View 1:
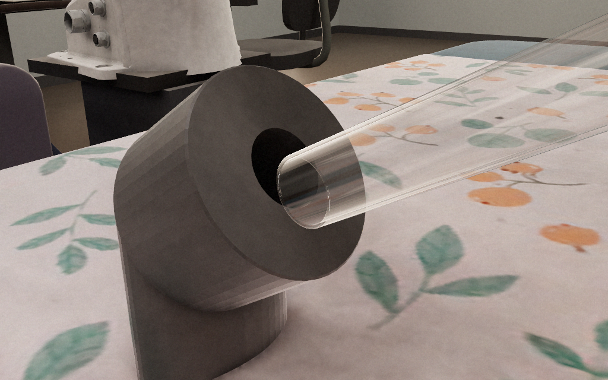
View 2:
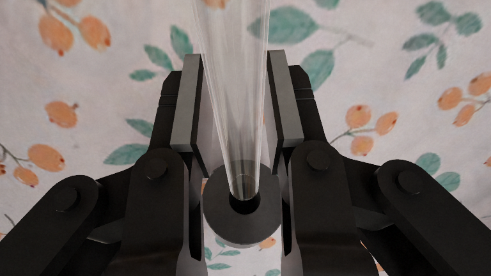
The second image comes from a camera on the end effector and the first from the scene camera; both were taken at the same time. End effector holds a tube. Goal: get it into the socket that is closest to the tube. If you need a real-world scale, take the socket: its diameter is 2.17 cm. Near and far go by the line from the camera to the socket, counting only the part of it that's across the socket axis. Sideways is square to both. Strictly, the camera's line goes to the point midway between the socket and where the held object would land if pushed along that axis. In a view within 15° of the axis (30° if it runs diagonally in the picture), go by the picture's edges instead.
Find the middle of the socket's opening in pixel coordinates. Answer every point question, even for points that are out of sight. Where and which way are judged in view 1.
[286, 167]
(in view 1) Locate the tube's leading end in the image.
[303, 191]
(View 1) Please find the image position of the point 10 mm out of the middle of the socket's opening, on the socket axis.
[312, 152]
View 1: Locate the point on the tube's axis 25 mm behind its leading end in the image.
[384, 159]
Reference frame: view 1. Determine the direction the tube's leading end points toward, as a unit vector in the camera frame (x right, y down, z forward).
[-0.73, 0.29, 0.62]
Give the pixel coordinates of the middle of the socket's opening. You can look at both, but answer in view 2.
[244, 198]
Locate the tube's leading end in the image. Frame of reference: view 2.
[244, 186]
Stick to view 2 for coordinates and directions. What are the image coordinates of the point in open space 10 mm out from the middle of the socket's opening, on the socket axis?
[245, 194]
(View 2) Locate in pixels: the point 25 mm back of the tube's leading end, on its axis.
[243, 171]
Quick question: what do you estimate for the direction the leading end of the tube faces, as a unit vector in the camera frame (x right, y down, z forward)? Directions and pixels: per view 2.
[0.02, 0.54, 0.84]
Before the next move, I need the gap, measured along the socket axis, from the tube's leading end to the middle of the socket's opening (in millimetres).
2
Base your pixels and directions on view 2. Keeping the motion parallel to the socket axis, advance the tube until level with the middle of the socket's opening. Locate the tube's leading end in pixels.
[244, 187]
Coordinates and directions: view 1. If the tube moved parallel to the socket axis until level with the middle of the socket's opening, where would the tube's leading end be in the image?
[299, 193]
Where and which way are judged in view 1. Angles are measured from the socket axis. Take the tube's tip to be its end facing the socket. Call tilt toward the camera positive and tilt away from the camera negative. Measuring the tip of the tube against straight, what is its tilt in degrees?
+5°
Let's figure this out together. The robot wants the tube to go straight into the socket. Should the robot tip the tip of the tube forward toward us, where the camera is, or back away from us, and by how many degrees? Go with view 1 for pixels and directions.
Back away from us, 5 degrees.
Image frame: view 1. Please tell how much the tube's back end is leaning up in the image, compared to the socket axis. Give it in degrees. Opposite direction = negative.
-5
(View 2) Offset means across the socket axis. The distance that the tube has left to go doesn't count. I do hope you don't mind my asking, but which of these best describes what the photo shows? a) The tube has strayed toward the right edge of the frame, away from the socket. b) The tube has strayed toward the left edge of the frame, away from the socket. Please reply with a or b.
b
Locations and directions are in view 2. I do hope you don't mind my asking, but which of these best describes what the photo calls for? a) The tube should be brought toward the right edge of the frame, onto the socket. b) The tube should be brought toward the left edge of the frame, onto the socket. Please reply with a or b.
a
